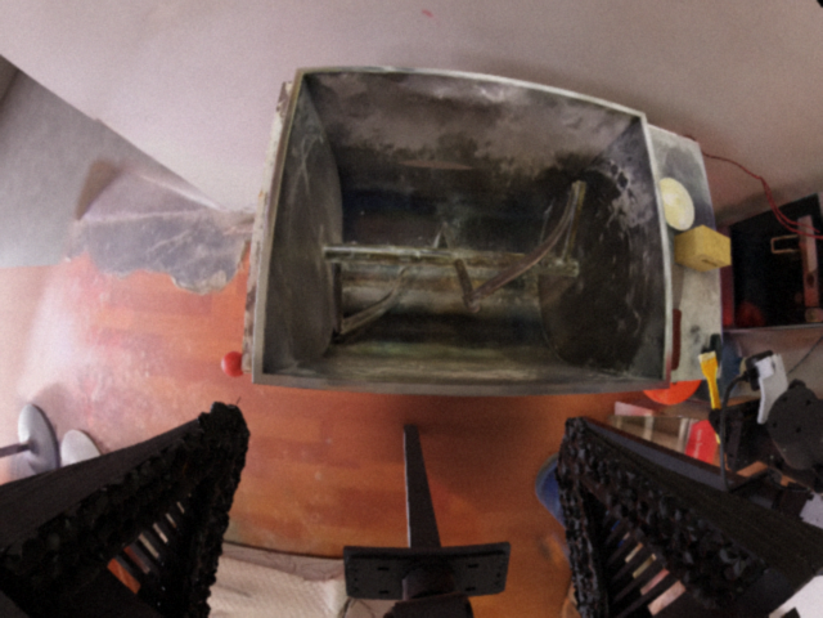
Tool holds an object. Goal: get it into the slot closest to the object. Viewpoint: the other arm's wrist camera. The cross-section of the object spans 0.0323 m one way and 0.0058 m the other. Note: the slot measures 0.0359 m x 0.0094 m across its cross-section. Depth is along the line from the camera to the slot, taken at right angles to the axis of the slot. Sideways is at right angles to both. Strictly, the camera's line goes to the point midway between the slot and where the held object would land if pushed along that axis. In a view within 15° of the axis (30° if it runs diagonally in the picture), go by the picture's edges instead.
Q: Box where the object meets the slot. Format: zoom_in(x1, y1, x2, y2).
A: zoom_in(540, 200, 790, 450)
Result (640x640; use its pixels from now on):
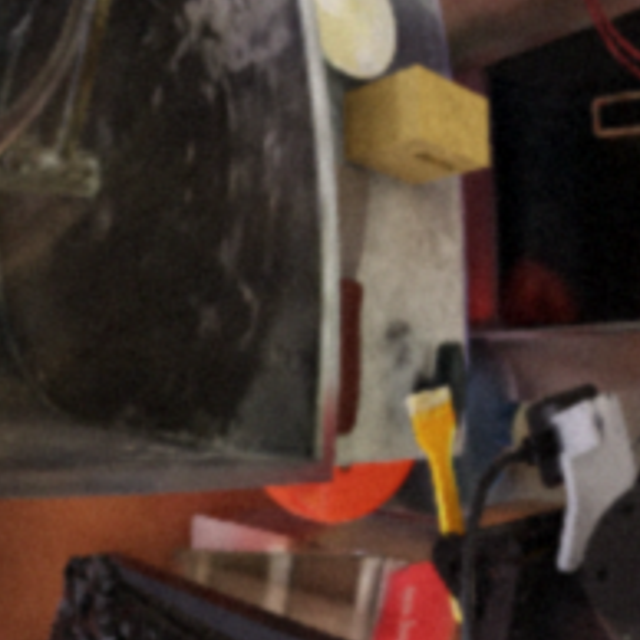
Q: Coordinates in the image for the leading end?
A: (426, 391)
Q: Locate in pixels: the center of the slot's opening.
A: (438, 162)
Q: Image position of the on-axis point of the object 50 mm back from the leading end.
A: (445, 482)
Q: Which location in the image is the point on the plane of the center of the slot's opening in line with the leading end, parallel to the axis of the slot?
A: (438, 160)
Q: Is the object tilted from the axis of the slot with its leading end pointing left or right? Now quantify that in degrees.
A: Left, 21°
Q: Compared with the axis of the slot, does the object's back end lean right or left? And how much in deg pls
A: Right, 21°
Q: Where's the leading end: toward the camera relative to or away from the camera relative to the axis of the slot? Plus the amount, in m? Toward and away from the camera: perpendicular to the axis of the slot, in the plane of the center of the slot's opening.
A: Can't tell exactly from this view: somewhere between 0.0240 m toward and 0.0020 m away. I'd look again from closer, or from another side.
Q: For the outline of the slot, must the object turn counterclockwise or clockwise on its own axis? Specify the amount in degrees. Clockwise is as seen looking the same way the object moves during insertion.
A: Hard to tell from this view: probably between 30° clockwise and 1° clockwise. I'd look again from closer, or from another side.
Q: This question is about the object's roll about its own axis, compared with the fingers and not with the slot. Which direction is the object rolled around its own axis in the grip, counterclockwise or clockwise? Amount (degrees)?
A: Hard to tell from this view: probably between 18° clockwise and 11° counterclockwise. I'd look again from closer, or from another side.
